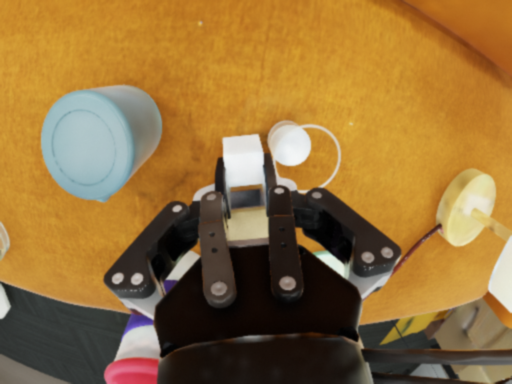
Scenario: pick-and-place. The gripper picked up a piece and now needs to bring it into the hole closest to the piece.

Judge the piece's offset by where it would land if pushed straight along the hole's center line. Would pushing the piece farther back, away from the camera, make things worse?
No

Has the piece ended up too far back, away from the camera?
No

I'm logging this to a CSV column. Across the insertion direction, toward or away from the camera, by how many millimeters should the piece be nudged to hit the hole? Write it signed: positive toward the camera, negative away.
-4

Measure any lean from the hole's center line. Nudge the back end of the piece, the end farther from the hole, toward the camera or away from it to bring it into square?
Away from it

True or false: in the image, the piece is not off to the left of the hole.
True

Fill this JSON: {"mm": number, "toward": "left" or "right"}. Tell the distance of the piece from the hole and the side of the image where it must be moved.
{"mm": 2, "toward": "left"}
